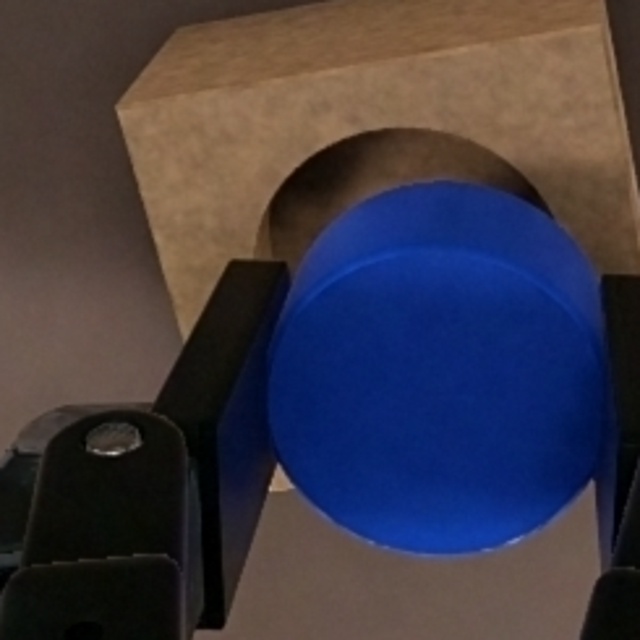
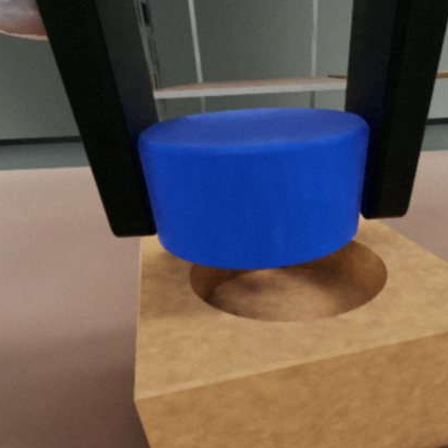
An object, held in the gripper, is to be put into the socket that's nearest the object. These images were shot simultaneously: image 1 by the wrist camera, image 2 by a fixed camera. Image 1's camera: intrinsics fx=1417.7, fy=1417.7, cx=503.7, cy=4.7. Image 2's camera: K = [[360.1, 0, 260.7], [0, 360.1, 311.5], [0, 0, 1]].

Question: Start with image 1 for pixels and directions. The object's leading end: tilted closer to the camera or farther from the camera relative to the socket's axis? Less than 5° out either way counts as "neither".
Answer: neither

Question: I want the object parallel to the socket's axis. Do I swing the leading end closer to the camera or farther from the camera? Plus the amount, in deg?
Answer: 2° closer

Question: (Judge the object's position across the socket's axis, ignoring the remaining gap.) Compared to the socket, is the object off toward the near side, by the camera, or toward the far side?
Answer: Toward the far side, 2.1 mm.

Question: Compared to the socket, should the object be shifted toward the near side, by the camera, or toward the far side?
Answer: Toward the near side, 2.1 mm.

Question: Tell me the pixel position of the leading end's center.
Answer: (446, 331)

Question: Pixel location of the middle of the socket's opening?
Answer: (409, 273)

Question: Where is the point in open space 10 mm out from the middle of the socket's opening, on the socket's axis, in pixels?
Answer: (401, 314)

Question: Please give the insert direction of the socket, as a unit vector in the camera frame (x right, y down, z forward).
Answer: [0.03, -0.30, 0.95]

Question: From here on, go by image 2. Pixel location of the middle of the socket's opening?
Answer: (286, 265)

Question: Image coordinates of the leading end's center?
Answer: (257, 220)

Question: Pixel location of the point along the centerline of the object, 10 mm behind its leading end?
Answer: (254, 166)

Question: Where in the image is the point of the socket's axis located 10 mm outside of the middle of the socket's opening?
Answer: (285, 217)

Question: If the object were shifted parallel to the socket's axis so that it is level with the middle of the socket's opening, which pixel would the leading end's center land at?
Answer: (259, 261)

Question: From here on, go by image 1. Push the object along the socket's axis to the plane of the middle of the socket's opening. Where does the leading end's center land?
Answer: (451, 295)

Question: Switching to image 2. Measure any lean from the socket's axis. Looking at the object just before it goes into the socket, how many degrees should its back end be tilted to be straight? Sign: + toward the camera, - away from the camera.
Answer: -2°
